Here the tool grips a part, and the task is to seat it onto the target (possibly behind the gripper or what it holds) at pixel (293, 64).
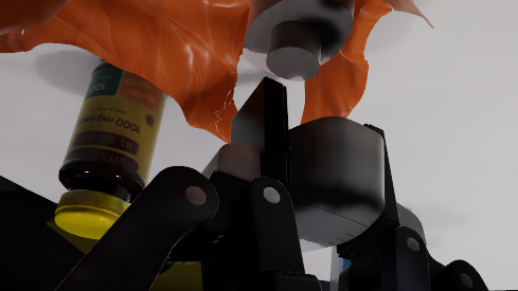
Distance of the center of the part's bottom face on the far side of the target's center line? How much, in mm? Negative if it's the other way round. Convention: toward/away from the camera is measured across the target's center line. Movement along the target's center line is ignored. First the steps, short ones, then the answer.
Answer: Leading end at x=314, y=159, target at x=293, y=64
Gap along the axis ≈ 39.5 mm
Pushed straight on, it lands at x=322, y=54
Its miss has a component of 13.7 px to the near side
Scale that way ≈ 1.95 px/mm
Offset = 13.7 / 1.95 = 7.0 mm
Answer: -7.0
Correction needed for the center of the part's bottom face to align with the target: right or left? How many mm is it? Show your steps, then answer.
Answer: Leading end at x=314, y=159, target at x=293, y=64
Gap along the axis ≈ 39.5 mm
Pushed straight on, it lands at x=322, y=54
Its miss has a component of 28.3 px right
Scale that way ≈ 3.03 px/mm
Offset = 28.3 / 3.03 = 9.3 mm
Answer: 9.3 mm left
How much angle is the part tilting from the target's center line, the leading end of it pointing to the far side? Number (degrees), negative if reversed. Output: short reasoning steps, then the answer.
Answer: Leading end at x=314, y=159
20 mm back along its center line: x=310, y=221
If it were straight, that would be at x=309, y=222
The difference has a component of 0.9 px to the near side
At about 1.46 px/mm, that's 0.9 / 1.46 = 0.6 mm
Its back end leans asin(0.6 / 20) = 2° that way, so its leading end points to the far side
Answer: 2
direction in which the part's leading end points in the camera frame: [0.03, -0.86, 0.52]
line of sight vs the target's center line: 51°
